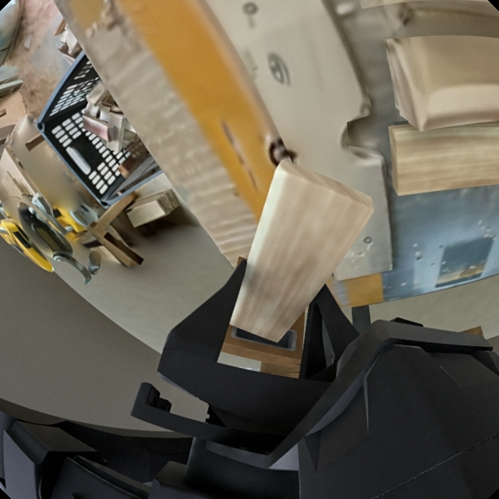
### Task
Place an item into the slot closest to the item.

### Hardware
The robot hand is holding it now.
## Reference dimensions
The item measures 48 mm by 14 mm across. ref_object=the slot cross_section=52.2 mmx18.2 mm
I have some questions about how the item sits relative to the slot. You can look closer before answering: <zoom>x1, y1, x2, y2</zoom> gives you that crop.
<zoom>140, 160, 390, 410</zoom>
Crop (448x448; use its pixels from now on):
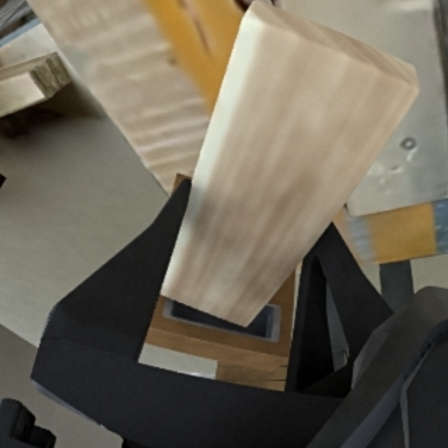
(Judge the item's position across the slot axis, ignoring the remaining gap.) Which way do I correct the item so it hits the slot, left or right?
right
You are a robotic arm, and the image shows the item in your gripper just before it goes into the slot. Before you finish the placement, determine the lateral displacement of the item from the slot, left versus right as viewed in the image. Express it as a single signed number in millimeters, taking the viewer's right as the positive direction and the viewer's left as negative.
-9.9 mm
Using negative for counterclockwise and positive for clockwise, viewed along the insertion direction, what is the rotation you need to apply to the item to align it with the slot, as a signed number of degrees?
-9°
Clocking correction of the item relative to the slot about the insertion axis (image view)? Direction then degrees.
CCW 9 deg
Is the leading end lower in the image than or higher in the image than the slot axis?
Higher
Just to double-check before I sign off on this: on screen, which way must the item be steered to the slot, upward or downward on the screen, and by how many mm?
Downward, 5.3 mm
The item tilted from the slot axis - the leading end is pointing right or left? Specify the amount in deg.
0°
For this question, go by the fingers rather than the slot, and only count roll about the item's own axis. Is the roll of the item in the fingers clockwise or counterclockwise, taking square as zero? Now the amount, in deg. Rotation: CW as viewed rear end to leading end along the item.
Clockwise, 9°
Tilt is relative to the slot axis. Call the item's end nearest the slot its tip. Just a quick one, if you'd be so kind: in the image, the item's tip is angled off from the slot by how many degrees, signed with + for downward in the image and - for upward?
+2°
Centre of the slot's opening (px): [224, 312]
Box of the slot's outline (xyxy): [170, 283, 274, 339]
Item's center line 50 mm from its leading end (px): [233, 249]
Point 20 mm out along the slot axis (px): [235, 296]
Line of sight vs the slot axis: 27°
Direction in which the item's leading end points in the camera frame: [-0.21, 0.68, 0.71]
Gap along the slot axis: 1.2 mm
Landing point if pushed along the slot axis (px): [205, 301]
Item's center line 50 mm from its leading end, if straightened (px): [234, 252]
